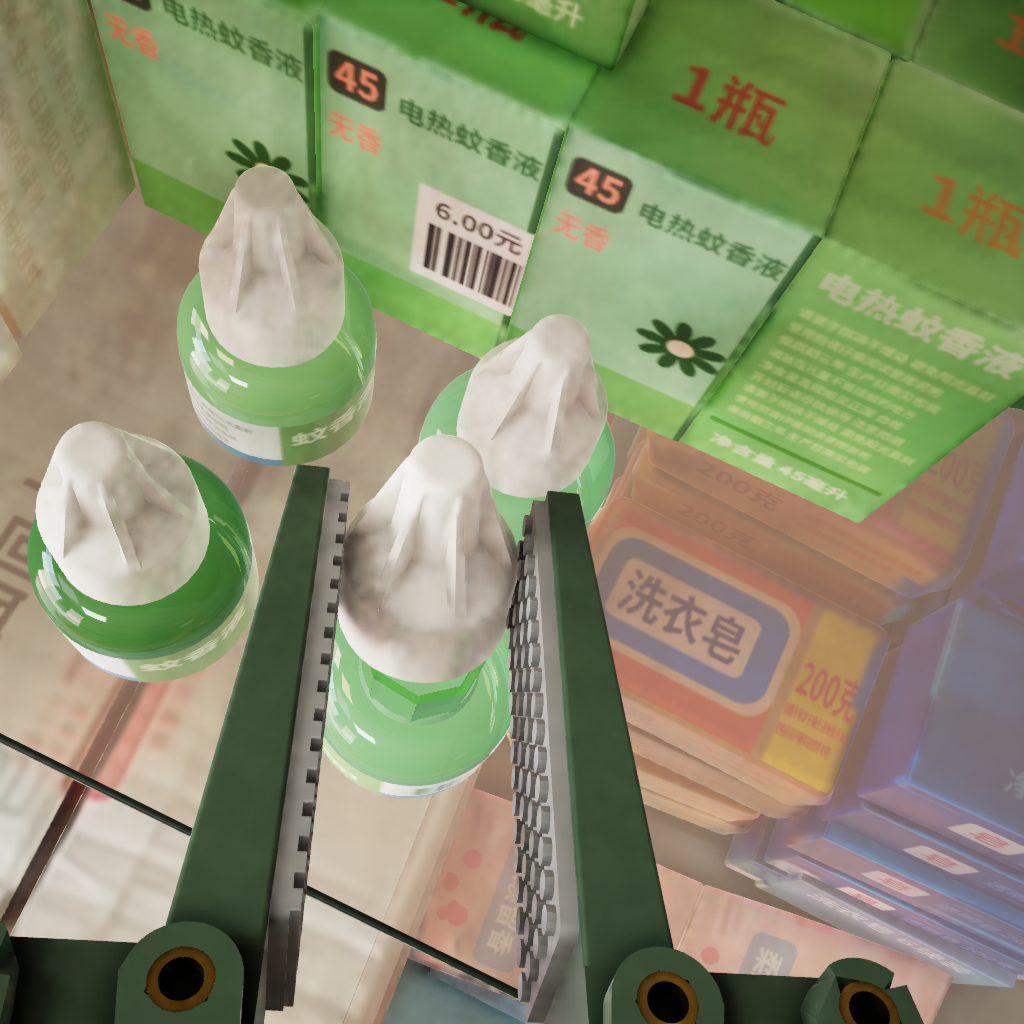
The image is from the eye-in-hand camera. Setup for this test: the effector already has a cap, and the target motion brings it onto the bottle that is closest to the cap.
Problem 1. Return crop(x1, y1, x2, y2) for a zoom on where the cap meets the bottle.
crop(210, 420, 640, 850)
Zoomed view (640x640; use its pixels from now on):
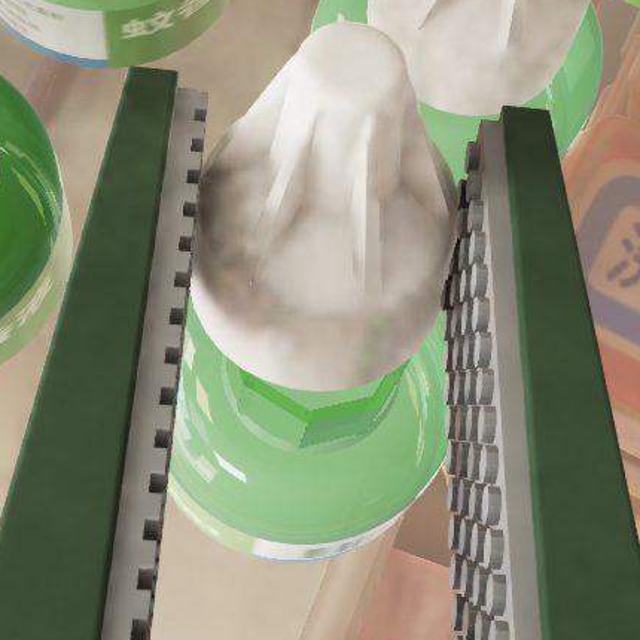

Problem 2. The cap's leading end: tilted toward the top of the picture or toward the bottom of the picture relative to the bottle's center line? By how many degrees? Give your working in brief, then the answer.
Leading end at (317, 276)
30 mm back along its center line: (343, 119)
If it were straight, that would be at (341, 189)
The difference has a component of 72.8 px toward the top of the picture
At about 10.37 px/mm, that's 72.8 / 10.37 = 7.0 mm
Its top leans asin(7.0 / 30) = 13° that way, so its leading end points toward the bottom of the picture
Answer: 13° down

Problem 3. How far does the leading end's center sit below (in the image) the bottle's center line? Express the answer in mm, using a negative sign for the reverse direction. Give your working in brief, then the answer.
Leading end at (317, 276), bottle at (323, 327)
Gap along the axis ≈ 10.3 mm
Pushed straight on, it lands at (310, 300)
Its miss has a component of 27.1 px toward the top of the picture
Scale that way ≈ 8.73 px/mm
Offset = 27.1 / 8.73 = 3.1 mm
Answer: -3.1
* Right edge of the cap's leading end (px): (443, 281)
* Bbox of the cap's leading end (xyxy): [189, 169, 442, 392]
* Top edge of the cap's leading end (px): (318, 168)
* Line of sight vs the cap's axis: 29°
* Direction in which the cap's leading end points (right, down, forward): [-0.14, 0.55, 0.82]
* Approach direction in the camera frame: [-0.14, 0.34, 0.93]
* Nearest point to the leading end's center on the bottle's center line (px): (331, 305)
